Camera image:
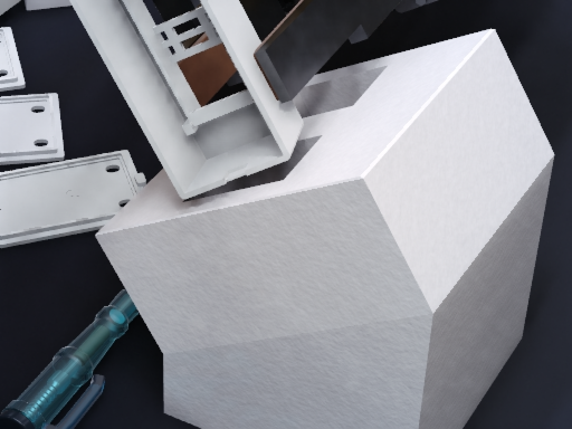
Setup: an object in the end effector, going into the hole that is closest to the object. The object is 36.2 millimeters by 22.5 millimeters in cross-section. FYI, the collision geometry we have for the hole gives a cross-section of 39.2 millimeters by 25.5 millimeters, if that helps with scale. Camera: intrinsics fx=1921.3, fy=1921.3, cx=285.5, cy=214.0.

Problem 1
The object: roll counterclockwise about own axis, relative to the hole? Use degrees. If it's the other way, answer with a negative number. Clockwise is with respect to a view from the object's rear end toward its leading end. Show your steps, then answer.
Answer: Across its leading end, its midline runs from (193, 183) to (301, 141)
Matched to the hole, that would run from (201, 174) to (293, 151)
So it's rolled about 18° counterclockwise
=> 18

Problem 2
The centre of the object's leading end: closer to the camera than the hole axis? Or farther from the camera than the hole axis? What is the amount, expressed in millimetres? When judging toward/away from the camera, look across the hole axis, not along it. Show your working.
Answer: Leading end at (246, 162), hole at (253, 168)
Gap along the axis ≈ 3.9 mm
Pushed straight in, it lands at (252, 174)
Its miss has a component of 4.6 px closer to the camera
Scale that way ≈ 1.04 px/mm
Offset = 4.6 / 1.04 = 4.4 mm
=> 4.4 mm closer

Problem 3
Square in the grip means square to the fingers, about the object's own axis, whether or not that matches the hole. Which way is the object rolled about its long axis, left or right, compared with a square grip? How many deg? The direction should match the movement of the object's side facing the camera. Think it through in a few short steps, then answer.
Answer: Across its leading end, its midline runs from (193, 183) to (301, 141)
Square in the fingers, that would run from (197, 177) to (297, 147)
So it's rolled about 11° right
=> 11° right
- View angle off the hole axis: 73°
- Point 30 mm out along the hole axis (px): (205, 79)
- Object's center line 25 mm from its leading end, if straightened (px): (206, 87)
